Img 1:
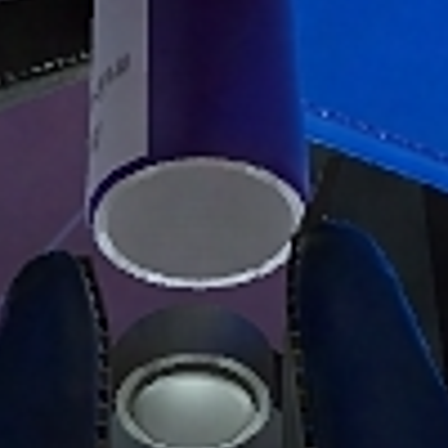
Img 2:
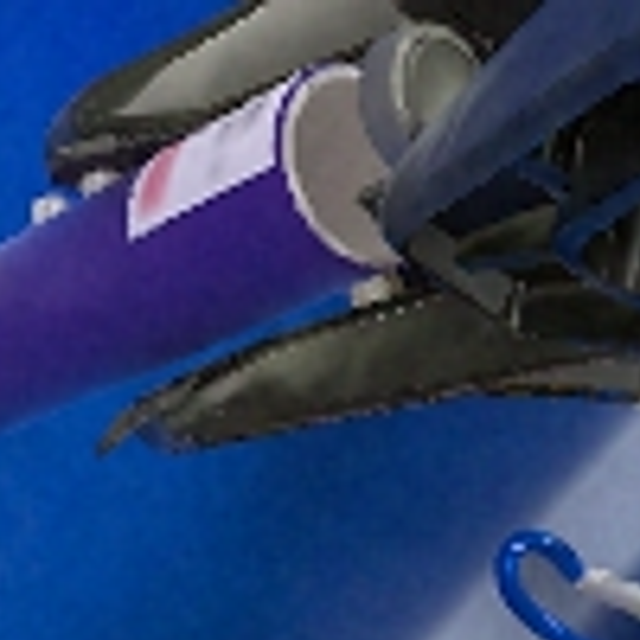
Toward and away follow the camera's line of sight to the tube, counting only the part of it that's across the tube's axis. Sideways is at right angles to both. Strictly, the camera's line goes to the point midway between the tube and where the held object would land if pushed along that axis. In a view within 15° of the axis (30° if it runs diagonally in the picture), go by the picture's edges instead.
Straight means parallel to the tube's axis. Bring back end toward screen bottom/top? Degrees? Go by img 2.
Toward screen top, 5.1°
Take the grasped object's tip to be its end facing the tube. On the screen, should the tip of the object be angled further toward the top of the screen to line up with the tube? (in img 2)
No
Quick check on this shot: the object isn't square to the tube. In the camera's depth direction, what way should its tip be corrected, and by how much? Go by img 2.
Away from the camera, 3.7°
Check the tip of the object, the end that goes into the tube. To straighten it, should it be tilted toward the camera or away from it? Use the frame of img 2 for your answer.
Away from it
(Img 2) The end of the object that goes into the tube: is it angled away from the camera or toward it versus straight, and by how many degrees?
Toward the camera, 3.7°
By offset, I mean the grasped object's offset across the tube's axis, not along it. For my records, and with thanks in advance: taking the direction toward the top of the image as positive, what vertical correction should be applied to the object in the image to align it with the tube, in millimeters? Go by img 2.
-1.6 mm
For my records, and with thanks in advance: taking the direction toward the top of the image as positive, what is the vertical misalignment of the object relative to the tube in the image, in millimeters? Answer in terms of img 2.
+1.6 mm
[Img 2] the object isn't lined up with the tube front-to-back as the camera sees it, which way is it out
forward, toward the camera
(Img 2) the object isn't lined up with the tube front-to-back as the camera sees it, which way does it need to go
back, away from the camera
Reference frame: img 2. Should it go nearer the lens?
No
